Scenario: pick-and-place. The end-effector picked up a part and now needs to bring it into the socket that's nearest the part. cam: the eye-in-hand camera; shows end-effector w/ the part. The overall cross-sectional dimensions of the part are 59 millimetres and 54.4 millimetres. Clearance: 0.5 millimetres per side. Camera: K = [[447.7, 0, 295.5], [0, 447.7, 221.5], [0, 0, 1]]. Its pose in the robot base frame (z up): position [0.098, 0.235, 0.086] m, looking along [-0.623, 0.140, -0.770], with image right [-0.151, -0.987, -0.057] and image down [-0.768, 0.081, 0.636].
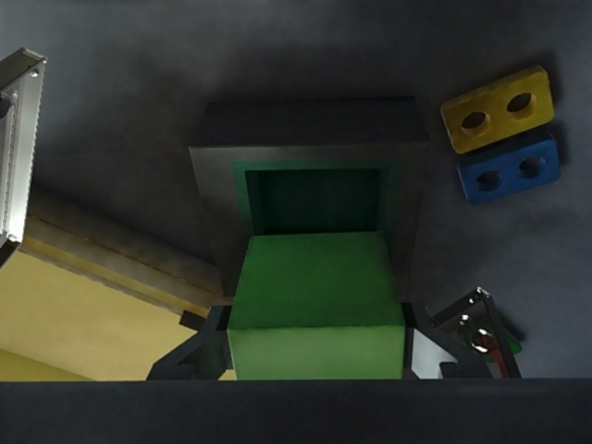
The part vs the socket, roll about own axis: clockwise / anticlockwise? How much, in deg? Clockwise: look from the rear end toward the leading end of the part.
anticlockwise, 1.1°
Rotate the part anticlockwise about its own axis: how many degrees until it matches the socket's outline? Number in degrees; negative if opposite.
-1.1
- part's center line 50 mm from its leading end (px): [318, 361]
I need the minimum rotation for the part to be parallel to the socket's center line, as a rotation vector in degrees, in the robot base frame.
[-2, -11, 0]
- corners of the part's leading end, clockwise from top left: [250, 235], [382, 230], [379, 325], [262, 327]
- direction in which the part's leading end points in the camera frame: [0.04, -0.48, 0.88]
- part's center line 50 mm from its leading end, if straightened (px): [316, 377]
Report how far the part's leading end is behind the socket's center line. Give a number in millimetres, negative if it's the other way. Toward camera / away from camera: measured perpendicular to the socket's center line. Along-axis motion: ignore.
29.1
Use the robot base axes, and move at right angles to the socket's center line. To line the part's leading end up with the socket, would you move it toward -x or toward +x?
+x
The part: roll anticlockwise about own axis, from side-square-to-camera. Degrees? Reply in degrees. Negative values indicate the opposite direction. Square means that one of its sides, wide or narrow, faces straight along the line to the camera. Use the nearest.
2.5
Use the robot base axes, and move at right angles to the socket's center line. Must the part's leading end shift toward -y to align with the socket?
yes
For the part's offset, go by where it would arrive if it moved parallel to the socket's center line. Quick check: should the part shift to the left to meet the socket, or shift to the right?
It should shift to the left.
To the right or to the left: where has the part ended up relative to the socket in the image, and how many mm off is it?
To the right, 1.2 mm
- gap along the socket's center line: 10.6 mm
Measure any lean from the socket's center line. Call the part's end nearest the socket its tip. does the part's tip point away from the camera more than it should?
yes
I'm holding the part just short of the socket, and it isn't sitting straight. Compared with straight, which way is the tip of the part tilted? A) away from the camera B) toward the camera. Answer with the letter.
A
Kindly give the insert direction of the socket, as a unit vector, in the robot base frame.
[0.00, 0.00, -1.00]
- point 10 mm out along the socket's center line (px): [317, 235]
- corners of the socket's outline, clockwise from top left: [244, 170], [389, 167], [380, 264], [258, 264]
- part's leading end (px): [318, 282]
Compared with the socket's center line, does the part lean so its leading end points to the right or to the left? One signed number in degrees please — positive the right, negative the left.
-0.8
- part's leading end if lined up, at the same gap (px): [317, 236]
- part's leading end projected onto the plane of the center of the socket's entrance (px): [318, 266]
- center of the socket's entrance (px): [317, 221]
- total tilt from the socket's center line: 10.9°
